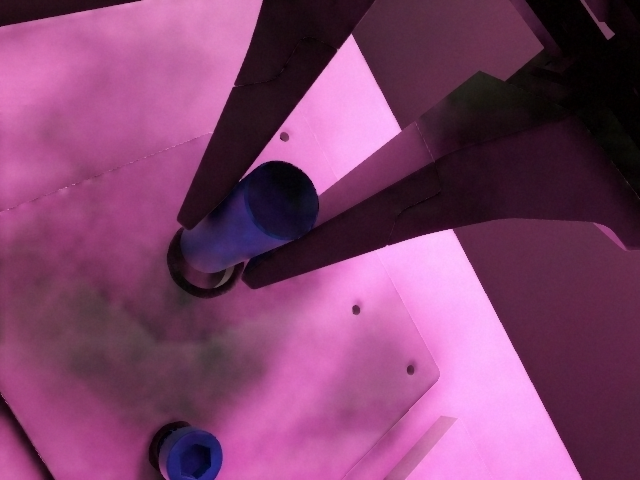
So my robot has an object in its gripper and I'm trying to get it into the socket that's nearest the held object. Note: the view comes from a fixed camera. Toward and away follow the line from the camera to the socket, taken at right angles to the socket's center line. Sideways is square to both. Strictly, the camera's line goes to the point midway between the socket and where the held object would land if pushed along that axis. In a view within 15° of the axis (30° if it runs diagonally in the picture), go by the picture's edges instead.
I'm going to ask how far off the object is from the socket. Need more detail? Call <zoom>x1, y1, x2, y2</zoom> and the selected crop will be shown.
<zoom>120, 160, 290, 330</zoom>
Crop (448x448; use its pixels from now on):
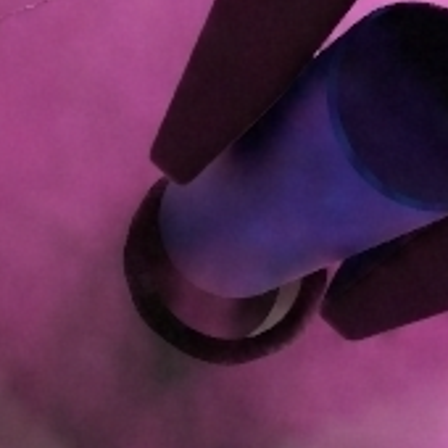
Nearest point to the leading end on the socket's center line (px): (235, 256)
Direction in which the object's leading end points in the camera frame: [-0.49, 0.19, 0.85]
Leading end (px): (233, 223)
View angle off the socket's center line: 20°
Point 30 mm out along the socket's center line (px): (338, 201)

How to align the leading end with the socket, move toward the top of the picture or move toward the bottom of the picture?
Down

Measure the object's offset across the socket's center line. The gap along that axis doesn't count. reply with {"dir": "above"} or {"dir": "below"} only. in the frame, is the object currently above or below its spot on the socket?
{"dir": "above"}
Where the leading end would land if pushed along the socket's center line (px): (228, 227)

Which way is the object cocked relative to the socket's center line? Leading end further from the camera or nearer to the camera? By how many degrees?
2° further

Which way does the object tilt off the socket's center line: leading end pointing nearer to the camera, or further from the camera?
Further
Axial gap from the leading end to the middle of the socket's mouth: 2 mm
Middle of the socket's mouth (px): (230, 259)
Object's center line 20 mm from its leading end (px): (297, 185)
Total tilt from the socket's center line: 2°
